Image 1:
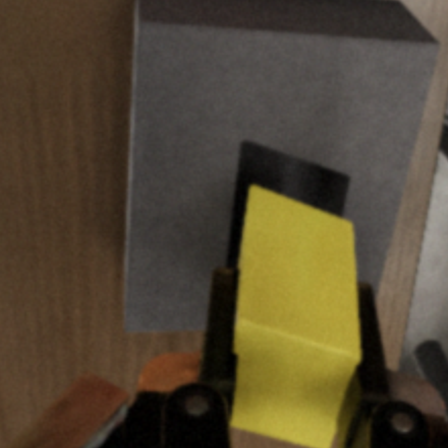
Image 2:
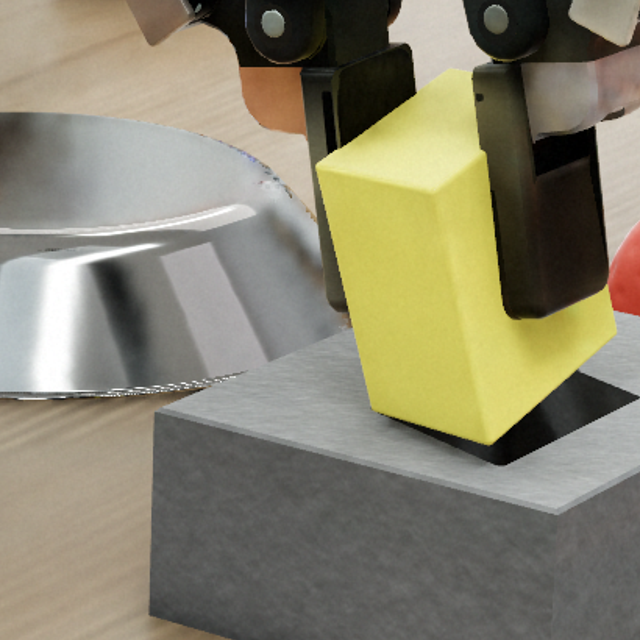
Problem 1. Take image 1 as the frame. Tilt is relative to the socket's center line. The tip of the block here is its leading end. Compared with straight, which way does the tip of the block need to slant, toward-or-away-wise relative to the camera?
Away from the camera
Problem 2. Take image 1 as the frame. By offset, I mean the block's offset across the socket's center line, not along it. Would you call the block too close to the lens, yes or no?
No
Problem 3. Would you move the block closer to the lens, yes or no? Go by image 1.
Yes
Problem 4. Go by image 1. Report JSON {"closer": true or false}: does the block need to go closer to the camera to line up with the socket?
{"closer": true}
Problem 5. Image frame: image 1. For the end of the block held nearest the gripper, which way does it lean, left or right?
left
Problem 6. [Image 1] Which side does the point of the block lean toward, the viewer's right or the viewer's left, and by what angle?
The viewer's right, 13°
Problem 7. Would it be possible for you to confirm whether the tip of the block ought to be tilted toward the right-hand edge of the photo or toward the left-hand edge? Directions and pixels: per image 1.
It ought to be tilted toward the left-hand edge.
